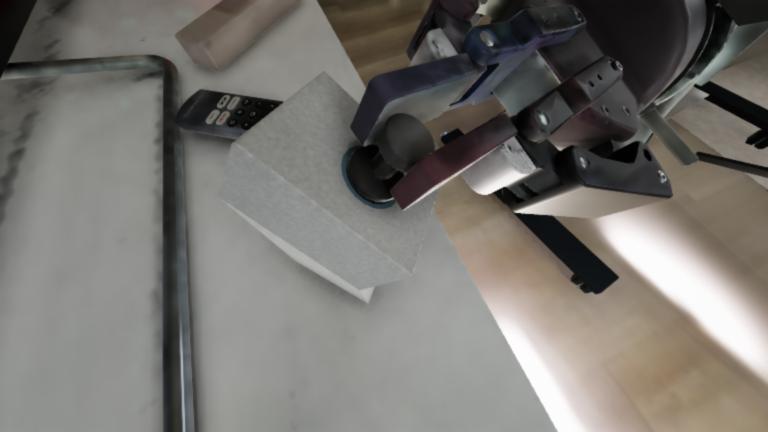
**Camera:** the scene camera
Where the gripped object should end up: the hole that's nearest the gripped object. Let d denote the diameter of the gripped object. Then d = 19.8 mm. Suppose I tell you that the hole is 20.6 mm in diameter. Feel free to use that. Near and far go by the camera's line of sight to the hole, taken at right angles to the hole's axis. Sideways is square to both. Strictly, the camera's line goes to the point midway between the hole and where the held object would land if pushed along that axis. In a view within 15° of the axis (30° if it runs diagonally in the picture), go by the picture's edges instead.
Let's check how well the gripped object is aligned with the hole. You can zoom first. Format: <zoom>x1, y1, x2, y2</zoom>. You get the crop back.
<zoom>330, 100, 470, 240</zoom>
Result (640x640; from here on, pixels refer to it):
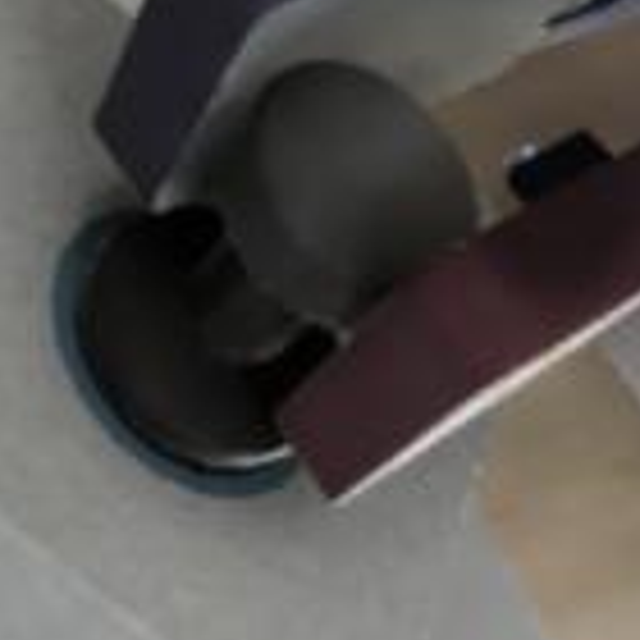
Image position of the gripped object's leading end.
(205, 342)
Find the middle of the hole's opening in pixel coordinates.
(197, 348)
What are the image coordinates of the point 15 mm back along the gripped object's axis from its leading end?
(312, 236)
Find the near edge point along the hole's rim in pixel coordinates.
(115, 416)
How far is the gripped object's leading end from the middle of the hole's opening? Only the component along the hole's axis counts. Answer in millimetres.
1 mm
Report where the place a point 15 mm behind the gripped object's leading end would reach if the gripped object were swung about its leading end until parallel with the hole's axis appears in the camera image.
(337, 232)
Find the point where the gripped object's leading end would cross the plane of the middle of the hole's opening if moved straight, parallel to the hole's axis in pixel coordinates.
(194, 352)
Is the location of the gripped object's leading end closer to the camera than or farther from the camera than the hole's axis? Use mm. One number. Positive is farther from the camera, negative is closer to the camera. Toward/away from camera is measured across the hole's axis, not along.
0
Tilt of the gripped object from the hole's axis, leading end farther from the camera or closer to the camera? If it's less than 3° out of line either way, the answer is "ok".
farther
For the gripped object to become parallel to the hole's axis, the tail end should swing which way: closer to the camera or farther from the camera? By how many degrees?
8° farther
